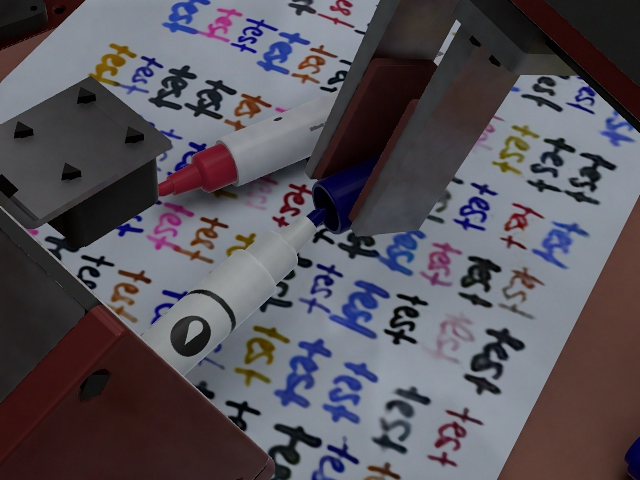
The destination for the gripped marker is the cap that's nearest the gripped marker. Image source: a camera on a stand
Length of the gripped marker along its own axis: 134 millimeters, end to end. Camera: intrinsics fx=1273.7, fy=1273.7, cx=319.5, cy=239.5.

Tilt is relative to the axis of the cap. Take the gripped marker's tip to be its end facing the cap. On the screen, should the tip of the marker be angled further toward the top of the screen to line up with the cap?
No
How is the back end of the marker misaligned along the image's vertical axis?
Tilted down
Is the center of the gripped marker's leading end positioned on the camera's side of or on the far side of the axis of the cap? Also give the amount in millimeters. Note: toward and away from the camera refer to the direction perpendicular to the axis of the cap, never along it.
camera's side, 1.2 mm
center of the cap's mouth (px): (326, 209)
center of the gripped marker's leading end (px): (326, 208)
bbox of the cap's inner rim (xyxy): [313, 186, 338, 231]
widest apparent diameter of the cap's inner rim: 48 px
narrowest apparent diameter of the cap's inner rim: 18 px
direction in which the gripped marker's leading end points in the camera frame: [0.71, -0.64, 0.31]
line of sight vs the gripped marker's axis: 71 degrees
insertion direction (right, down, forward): [0.85, -0.39, 0.35]
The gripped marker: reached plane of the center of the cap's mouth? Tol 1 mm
yes
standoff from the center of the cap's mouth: 0.3 mm
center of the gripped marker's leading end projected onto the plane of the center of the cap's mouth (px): (327, 208)
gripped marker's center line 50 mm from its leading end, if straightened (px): (167, 279)
